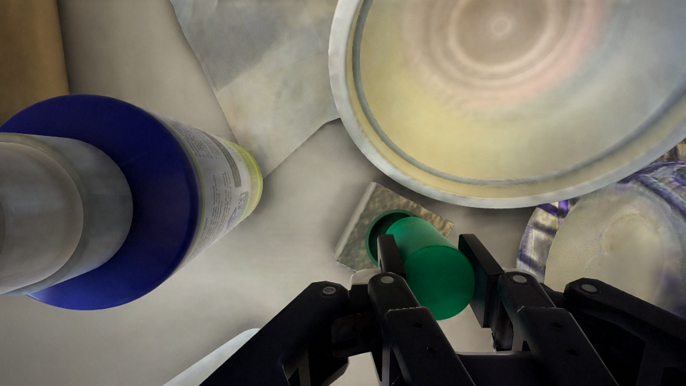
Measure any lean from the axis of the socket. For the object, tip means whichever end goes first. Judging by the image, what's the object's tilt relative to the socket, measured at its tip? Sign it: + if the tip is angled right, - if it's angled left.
6°
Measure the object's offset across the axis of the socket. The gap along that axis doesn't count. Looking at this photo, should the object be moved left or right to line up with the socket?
It should be moved left.
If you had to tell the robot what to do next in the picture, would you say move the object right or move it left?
I'd say move it left.
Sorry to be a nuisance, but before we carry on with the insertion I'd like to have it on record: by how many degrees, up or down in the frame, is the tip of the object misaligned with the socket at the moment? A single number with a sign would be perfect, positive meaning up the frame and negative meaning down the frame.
+3°
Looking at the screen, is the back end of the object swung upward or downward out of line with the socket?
downward
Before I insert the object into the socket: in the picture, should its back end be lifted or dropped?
Lifted
